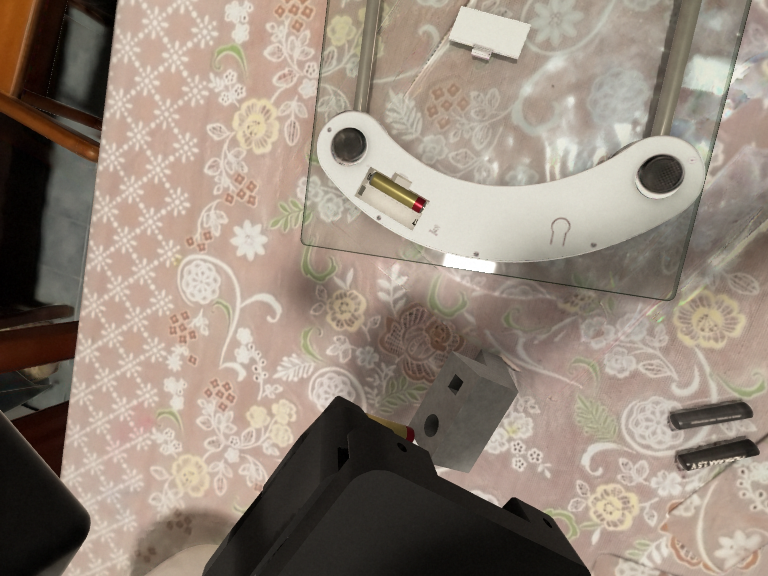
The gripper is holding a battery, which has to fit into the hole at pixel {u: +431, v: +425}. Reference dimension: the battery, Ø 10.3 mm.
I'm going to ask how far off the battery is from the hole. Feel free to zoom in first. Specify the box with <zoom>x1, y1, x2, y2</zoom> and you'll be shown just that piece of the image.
<zoom>370, 410, 470, 510</zoom>
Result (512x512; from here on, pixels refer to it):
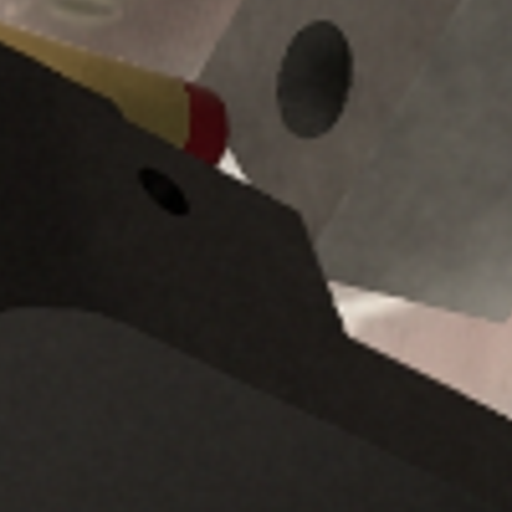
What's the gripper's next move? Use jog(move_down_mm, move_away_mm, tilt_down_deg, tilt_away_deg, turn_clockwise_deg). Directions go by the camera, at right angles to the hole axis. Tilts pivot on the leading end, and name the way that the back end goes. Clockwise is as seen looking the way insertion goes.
jog(-9.0, -5.6, 1, 8, 0)
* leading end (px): (206, 138)
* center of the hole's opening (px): (313, 79)
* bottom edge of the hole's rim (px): (301, 139)
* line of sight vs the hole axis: 51 deg
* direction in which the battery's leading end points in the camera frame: [0.73, 0.43, 0.53]
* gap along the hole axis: 8 mm
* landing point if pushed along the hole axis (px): (264, 154)
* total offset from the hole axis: 11 mm
